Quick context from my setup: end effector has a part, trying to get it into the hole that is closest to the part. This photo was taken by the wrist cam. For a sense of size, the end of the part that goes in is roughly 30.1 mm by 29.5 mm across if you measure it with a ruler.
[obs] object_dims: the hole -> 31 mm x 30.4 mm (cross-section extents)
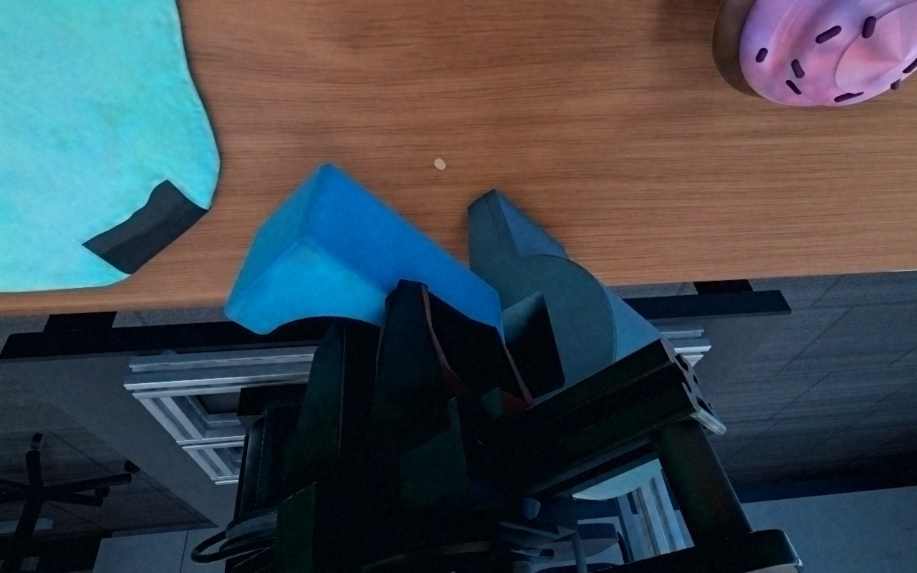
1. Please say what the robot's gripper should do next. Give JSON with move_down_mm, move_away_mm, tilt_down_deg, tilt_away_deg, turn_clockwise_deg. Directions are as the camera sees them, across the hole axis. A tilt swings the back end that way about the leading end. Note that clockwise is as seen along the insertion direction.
{"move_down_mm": -6.0, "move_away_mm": -0.1, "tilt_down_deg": 8, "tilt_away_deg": -9, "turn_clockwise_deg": 5}
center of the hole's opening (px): (509, 356)
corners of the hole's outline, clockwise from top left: (463, 332), (542, 289), (566, 385), (475, 424)
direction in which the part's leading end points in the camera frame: [0.67, 0.54, 0.51]
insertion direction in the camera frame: [0.65, 0.39, 0.65]
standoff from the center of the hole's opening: 16 mm
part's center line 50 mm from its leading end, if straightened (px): (309, 283)
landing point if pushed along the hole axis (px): (500, 374)
